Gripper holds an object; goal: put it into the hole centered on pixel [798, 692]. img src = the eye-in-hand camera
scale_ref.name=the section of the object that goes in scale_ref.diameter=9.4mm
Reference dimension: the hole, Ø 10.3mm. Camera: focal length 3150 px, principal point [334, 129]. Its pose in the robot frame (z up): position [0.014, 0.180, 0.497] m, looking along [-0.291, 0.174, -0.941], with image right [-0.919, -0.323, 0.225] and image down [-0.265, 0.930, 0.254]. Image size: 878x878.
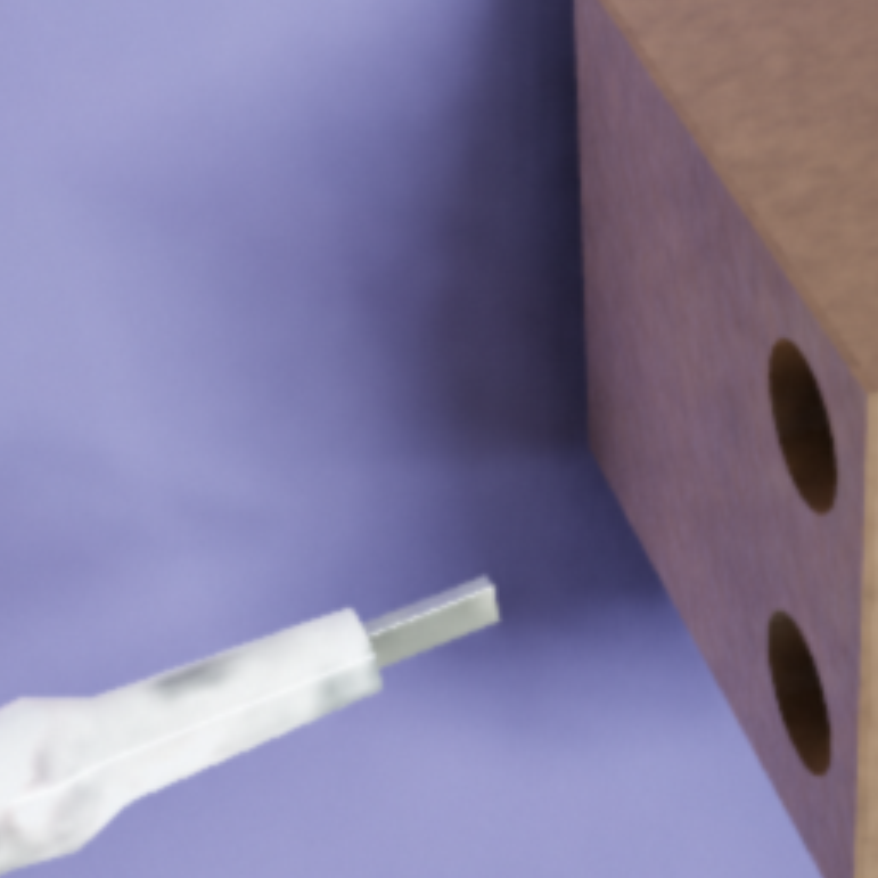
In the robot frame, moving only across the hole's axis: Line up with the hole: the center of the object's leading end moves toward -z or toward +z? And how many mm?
4.5 mm +z
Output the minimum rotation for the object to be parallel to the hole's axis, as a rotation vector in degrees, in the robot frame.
[-2, 3, -8]
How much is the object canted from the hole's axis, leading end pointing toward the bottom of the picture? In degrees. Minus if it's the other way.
-8.2
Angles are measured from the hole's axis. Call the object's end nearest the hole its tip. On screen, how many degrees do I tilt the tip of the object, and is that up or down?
8.2°, down
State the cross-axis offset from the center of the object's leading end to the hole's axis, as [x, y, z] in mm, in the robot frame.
[-4.0, 7.6, 4.5]
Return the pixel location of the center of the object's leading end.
[493, 597]
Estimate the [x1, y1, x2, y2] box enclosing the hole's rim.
[767, 609, 831, 777]
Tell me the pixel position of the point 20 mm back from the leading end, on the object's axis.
[184, 720]
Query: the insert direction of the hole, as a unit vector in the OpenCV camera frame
[0.96, -0.20, 0.18]
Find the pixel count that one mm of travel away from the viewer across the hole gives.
4.6
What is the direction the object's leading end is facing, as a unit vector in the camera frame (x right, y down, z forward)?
[0.92, -0.33, 0.19]
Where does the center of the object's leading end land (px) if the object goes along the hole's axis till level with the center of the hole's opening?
[758, 535]
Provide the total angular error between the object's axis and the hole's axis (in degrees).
8.3
